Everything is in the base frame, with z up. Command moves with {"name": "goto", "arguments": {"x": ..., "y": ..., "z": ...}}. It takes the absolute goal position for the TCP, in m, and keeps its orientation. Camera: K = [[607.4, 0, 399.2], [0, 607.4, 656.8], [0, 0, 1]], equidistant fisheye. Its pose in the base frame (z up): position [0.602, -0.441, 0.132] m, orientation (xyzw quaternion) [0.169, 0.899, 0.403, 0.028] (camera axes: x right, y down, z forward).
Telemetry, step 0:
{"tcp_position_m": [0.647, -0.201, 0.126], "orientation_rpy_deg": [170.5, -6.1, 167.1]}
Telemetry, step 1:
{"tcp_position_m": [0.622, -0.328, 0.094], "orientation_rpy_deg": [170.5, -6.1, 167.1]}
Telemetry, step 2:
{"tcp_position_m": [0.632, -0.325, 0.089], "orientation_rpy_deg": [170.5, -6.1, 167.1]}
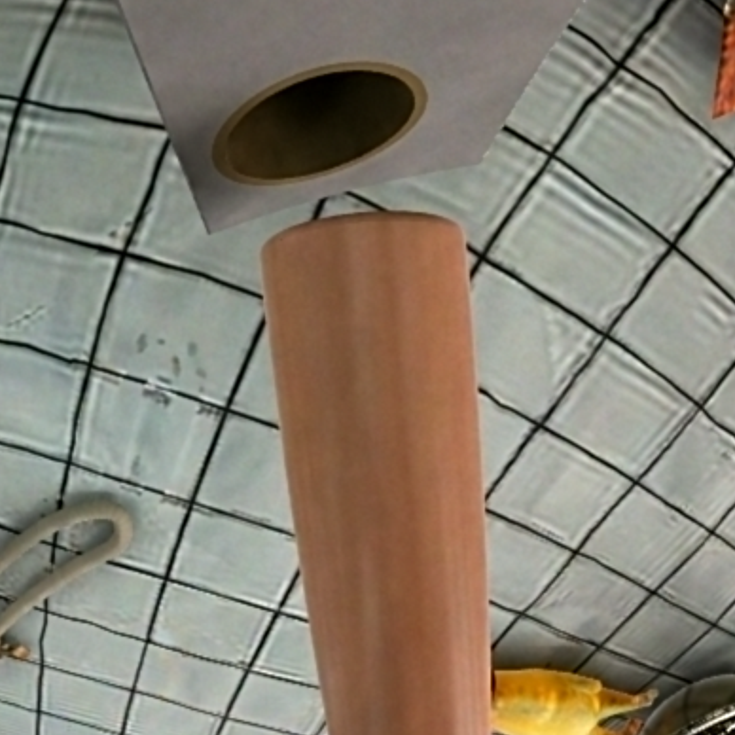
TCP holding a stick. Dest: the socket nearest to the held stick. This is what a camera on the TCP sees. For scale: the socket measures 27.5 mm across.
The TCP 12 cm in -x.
{"name": "goto", "arguments": {"x": 0.512, "y": -0.325, "z": 0.089}}
